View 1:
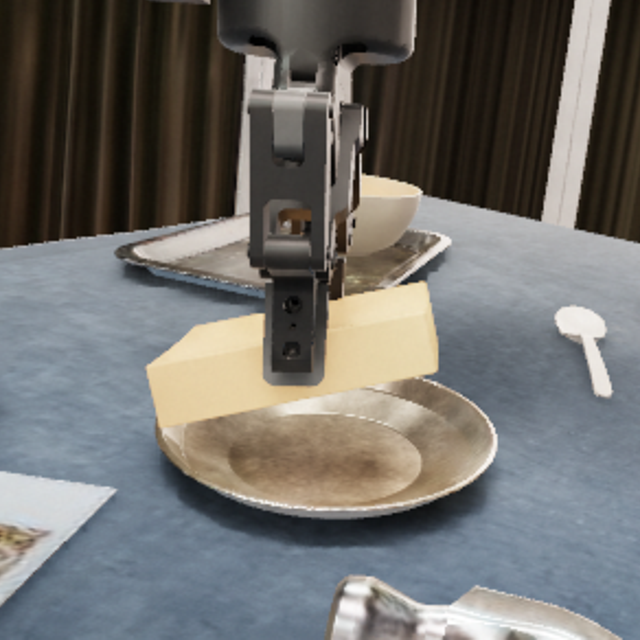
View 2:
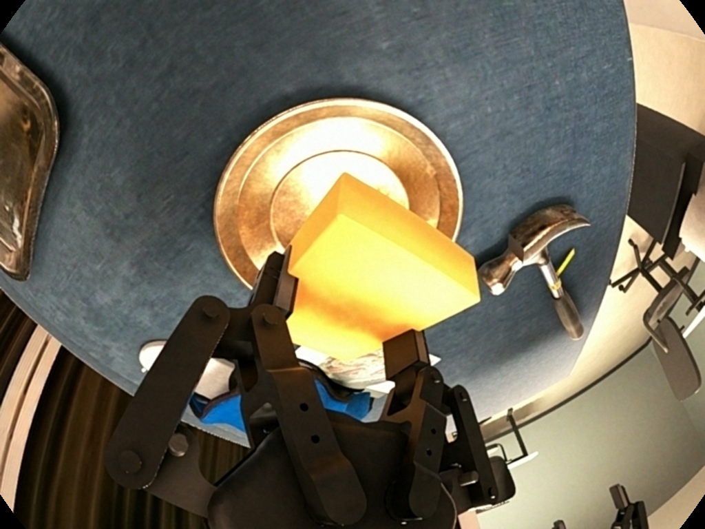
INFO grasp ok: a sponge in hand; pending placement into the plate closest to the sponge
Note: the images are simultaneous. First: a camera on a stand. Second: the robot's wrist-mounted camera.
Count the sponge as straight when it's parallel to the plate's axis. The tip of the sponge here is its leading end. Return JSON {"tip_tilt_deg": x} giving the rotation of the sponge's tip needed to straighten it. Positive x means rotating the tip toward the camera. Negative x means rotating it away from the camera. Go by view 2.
{"tip_tilt_deg": -10}

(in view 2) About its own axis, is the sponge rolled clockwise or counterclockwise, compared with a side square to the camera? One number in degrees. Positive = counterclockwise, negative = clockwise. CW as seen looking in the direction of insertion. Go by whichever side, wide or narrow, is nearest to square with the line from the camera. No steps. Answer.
-27

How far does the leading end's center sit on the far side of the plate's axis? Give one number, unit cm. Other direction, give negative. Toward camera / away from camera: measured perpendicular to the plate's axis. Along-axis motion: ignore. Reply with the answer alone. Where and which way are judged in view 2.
+1.2

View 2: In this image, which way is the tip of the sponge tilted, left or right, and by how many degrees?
Right, 16 degrees

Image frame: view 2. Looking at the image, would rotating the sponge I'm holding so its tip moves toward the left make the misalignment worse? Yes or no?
No
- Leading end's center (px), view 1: (312, 375)
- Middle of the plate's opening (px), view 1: (333, 421)
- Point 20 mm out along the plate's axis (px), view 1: (338, 375)
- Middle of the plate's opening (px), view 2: (344, 232)
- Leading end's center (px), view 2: (350, 276)
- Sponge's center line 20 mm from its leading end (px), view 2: (344, 311)
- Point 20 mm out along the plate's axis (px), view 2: (348, 255)
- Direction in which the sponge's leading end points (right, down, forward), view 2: [0.12, -0.77, 0.62]
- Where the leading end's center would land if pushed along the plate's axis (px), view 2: (344, 250)
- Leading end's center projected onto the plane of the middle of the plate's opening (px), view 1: (306, 426)
